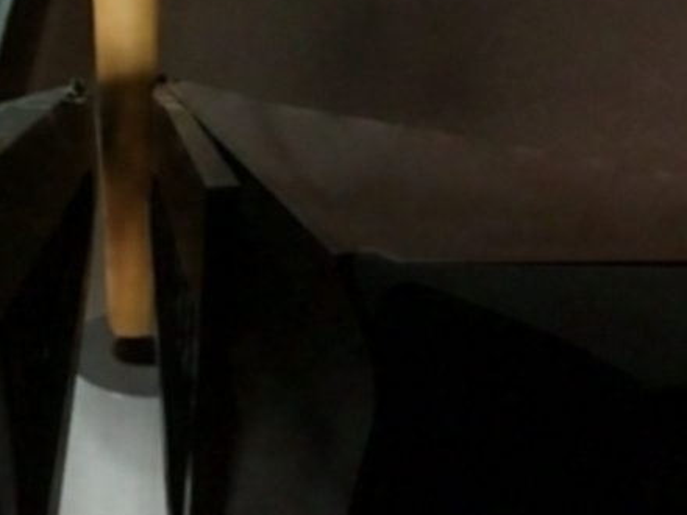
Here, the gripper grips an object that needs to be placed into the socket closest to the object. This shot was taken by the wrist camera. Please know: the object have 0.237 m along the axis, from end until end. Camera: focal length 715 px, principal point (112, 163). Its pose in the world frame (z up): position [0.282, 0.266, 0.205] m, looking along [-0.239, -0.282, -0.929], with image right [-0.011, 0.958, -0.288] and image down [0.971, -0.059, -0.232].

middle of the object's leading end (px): (131, 324)
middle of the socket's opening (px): (141, 350)
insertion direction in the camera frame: [-0.04, 0.95, 0.30]
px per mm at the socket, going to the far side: 3.1
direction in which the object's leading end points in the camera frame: [0.02, 0.85, 0.53]
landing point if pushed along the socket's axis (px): (128, 379)
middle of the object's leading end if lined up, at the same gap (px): (144, 297)

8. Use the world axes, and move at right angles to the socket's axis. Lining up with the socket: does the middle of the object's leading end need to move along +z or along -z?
-z

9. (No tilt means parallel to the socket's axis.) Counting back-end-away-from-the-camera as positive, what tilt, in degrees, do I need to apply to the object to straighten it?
14.8 degrees

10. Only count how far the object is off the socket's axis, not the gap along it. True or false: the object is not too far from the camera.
True

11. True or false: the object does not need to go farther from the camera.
False

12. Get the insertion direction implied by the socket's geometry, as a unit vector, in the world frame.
[0.85, -0.18, -0.49]

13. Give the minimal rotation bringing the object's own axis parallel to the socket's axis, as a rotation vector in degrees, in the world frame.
[-2, -15, 1]

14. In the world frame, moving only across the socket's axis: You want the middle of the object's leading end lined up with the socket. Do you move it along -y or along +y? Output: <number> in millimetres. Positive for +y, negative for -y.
0.1

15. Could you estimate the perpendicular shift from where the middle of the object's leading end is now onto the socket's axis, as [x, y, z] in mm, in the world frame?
[-4.6, 0.1, -8.0]
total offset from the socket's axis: 9.2 mm
